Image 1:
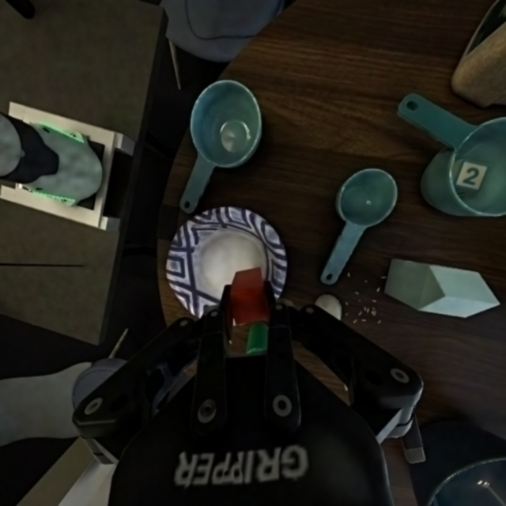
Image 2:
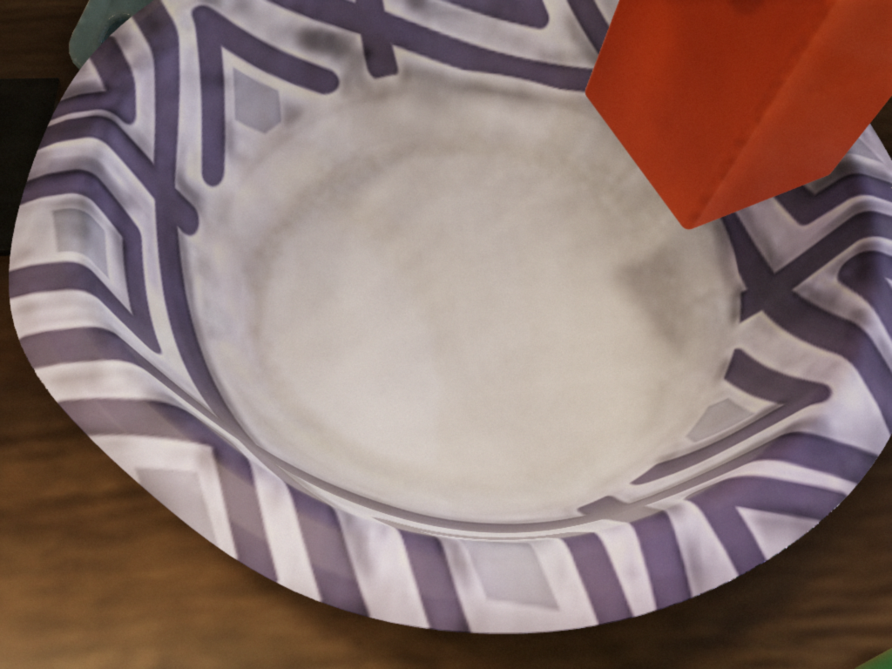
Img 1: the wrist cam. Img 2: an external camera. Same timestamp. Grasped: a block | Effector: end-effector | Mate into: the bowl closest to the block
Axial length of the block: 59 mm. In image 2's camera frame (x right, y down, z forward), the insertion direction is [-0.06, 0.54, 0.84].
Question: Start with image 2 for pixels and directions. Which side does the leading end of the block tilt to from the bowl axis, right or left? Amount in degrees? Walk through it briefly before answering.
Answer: Leading end at (705, 135)
20 mm back along its center line: (759, 40)
If it were straight, that would be at (747, 32)
The difference has a component of 13.3 px right
At about 7.25 px/mm, that's 13.3 / 7.25 = 1.8 mm
Its tail end leans asin(1.8 / 20) = 5° that way, so its leading end points left
=> Left, 5°
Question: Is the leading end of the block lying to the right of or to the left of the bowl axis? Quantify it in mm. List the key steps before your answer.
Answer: Leading end at (705, 135), bowl at (483, 174)
Gap along the axis ≈ 12.8 mm
Pushed straight in, it lands at (683, 189)
Its miss has a component of 196.3 px right
Scale that way ≈ 5.91 px/mm
Offset = 196.3 / 5.91 = 33.2 mm
=> Right, 33.2 mm
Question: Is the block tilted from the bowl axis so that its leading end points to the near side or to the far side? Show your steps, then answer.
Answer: Leading end at (705, 135)
20 mm back along its center line: (759, 40)
If it were straight, that would be at (747, 32)
The difference has a component of 3.7 px to the near side
At about 4.51 px/mm, that's 3.7 / 4.51 = 0.8 mm
Its tail end leans asin(0.8 / 20) = 2° that way, so its leading end points to the far side
=> Far side
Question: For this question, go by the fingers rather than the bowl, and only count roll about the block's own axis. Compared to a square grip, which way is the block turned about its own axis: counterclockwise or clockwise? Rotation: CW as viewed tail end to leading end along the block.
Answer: Counterclockwise
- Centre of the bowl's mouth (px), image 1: (225, 269)
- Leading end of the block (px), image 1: (250, 281)
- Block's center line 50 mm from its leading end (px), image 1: (249, 301)
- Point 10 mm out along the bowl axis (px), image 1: (223, 270)
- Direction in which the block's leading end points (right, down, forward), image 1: [0.01, -0.19, 0.98]
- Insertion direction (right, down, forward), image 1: [0.06, -0.11, 0.99]
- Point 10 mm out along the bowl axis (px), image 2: (489, 131)
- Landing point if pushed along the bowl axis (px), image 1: (251, 278)
